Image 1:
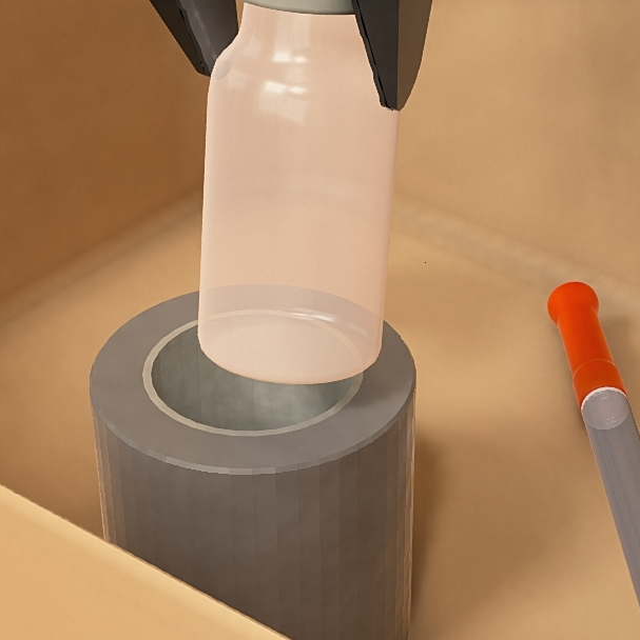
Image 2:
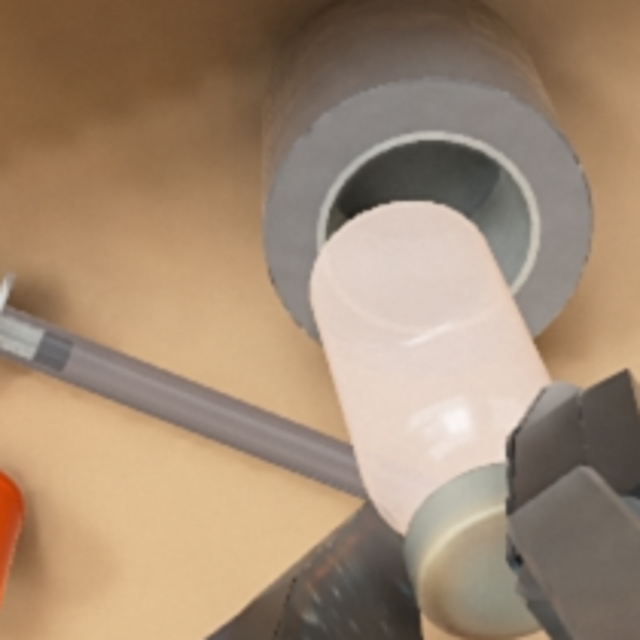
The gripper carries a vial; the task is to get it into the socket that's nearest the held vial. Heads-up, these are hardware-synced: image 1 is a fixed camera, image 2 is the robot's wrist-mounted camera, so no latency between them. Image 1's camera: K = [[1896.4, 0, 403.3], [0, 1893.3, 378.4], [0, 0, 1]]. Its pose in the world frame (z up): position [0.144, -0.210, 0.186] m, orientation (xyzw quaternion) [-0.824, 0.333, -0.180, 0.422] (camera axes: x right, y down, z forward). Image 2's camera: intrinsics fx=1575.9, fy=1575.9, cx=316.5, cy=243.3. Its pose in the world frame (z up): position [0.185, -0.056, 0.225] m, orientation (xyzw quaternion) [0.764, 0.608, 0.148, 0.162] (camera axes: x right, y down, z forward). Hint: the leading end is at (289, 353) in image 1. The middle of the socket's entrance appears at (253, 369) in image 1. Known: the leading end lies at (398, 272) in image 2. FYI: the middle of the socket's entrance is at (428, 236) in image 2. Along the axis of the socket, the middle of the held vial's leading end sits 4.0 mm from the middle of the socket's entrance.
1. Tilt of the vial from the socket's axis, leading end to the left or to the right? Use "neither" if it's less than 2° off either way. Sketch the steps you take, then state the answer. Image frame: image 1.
Leading end at (289, 353)
30 mm back along its center line: (303, 123)
If it were straight, that would be at (284, 143)
The difference has a component of 20.3 px to the right
At about 8.42 px/mm, that's 20.3 / 8.42 = 2.4 mm
Its back end leans asin(2.4 / 30) = 5° that way, so its leading end points to the left
Answer: Left

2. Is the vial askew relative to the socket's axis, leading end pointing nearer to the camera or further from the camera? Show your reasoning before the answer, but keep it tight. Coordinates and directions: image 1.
If it were straight, the vial would be seen about 55° from end-on
It's seen about 68° from end-on
Its back end leans 68 - 55 = 13° further from the camera, so its leading end points nearer to the camera
Answer: Nearer

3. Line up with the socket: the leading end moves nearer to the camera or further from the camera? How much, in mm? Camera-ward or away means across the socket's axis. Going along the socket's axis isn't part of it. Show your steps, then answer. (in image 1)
Image 1: leading end at (289, 353), socket at (253, 369)
Image 2: leading end at (398, 272), socket at (428, 236)
Let g be the gap along the axis, d the offset away from image 1's camera, and s the offset to the right in image 1
s ≈ 4.6 mm
In image 1 it looks 2.0 mm out along the axis: 0.82 g + 0.58 d - 0.01 s = 2.0
In image 2 it looks -4.7 mm across the axis (right is positive): 0.76 d - 0.65 s = -4.7
Solving: g = 4.1 mm, d = -2.3 mm
Answer: Further, 2.3 mm
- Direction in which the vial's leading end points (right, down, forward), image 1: [-0.08, 0.92, 0.39]
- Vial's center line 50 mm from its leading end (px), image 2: (508, 564)
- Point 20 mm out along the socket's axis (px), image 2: (444, 309)
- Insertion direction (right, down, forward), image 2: [-0.03, -0.43, 0.90]
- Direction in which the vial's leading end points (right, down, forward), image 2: [-0.18, -0.57, 0.80]
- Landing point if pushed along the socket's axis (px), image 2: (395, 258)
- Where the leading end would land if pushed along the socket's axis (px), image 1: (289, 378)
